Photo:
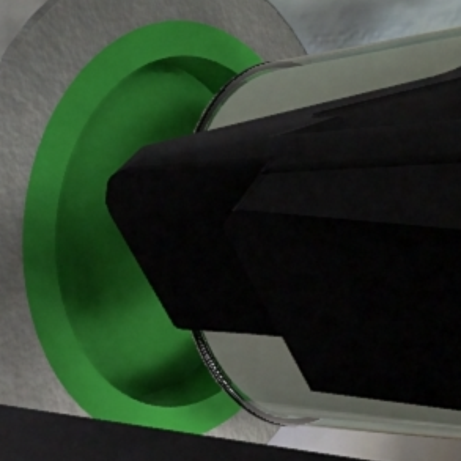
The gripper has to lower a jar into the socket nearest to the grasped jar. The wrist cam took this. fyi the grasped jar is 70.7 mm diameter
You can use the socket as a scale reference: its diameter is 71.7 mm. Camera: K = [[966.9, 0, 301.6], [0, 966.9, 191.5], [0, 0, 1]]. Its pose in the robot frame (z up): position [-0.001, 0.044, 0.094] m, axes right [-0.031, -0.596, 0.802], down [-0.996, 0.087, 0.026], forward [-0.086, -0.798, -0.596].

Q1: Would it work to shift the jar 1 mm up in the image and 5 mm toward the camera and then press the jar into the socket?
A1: No. Tilt the jar's back end 6° down in the image, pivoting on its leading end. Then make that move, and push it straight in.
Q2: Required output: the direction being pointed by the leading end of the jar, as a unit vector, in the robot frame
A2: [-0.10, 0.02, -1.00]
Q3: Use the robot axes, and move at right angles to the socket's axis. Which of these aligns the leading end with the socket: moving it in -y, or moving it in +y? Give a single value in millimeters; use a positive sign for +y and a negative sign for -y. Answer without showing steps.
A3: +5
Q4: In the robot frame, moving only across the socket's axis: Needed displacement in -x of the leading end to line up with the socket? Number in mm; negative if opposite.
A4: -1
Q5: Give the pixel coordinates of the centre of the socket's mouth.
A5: [194, 231]
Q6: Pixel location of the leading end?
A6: [297, 241]
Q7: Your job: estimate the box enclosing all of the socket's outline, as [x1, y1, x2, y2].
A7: [55, 56, 298, 406]
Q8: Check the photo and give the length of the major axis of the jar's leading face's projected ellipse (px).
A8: 365
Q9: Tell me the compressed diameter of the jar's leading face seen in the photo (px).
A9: 217
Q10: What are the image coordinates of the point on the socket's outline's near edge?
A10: [55, 221]
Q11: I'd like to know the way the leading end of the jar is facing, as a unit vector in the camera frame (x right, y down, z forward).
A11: [-0.81, 0.07, 0.58]
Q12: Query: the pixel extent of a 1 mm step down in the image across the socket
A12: 4.9
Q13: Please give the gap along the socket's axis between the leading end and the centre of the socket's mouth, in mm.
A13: 23
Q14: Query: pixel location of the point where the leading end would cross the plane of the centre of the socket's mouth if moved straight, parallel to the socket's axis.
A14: [209, 234]
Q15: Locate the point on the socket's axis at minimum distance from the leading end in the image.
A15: [283, 237]
